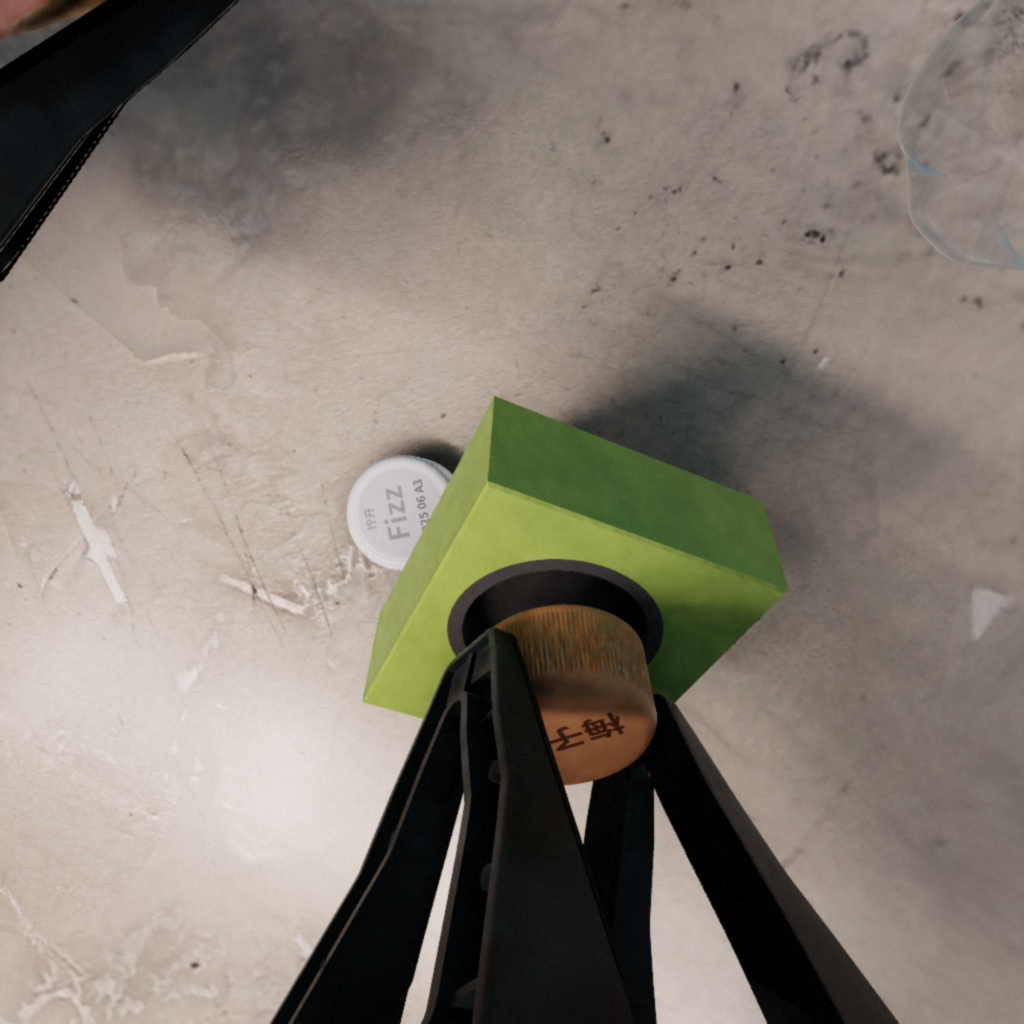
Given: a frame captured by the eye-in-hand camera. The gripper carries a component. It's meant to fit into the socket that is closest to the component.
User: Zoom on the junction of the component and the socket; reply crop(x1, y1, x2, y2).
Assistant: crop(360, 450, 740, 830)
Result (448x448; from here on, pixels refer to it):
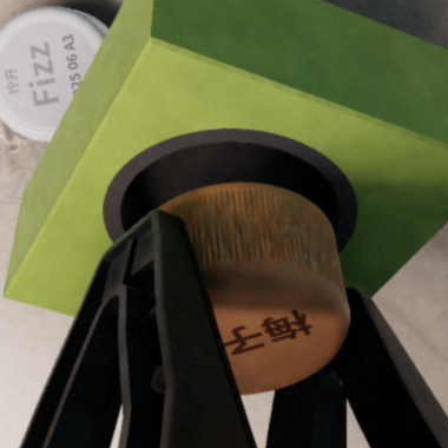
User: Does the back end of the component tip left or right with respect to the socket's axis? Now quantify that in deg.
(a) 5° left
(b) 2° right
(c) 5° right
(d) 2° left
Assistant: c
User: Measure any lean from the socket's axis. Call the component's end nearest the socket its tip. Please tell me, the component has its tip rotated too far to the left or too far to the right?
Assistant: Too far to the left.
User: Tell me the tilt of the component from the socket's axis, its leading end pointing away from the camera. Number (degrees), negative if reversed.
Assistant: 2
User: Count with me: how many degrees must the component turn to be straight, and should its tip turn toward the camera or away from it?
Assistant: 2 degrees, toward the camera.
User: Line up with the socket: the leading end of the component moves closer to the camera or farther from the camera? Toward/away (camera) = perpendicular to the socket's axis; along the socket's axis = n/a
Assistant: closer
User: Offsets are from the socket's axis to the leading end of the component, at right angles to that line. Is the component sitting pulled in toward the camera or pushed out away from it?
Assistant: Pushed out away from the camera, 0.6 mm.
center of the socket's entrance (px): (229, 217)
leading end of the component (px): (232, 252)
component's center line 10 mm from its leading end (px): (238, 308)
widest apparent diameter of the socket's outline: 219 px
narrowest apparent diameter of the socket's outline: 141 px
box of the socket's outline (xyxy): [121, 142, 339, 283]
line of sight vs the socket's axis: 50°
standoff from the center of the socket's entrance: 5.9 mm
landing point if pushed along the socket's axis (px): (232, 220)
